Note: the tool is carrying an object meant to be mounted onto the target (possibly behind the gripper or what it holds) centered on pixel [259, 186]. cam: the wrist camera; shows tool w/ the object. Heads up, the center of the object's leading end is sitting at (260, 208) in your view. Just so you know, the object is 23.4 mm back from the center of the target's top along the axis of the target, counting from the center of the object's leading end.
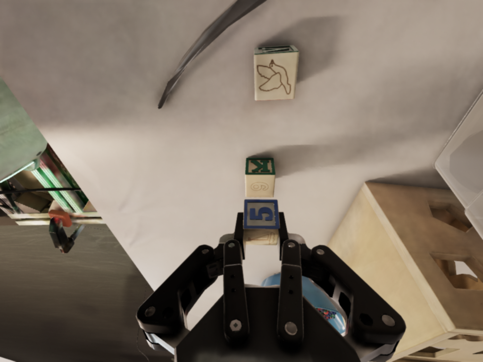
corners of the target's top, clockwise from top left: (244, 174), (275, 174), (273, 197), (245, 197)
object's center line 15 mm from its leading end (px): (260, 222)
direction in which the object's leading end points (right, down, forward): [0.04, -0.76, 0.65]
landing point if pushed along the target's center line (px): (259, 191)
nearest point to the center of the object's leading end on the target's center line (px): (260, 203)
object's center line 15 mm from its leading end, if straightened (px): (260, 221)
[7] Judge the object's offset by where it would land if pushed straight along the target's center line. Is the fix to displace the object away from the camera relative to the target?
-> No
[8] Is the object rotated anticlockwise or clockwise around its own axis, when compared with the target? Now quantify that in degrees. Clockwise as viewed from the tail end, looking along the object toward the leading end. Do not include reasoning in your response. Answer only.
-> 0°
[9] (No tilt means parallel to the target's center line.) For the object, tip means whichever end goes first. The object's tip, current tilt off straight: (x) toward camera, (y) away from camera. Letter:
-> x
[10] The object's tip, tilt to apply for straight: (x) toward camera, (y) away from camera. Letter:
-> y
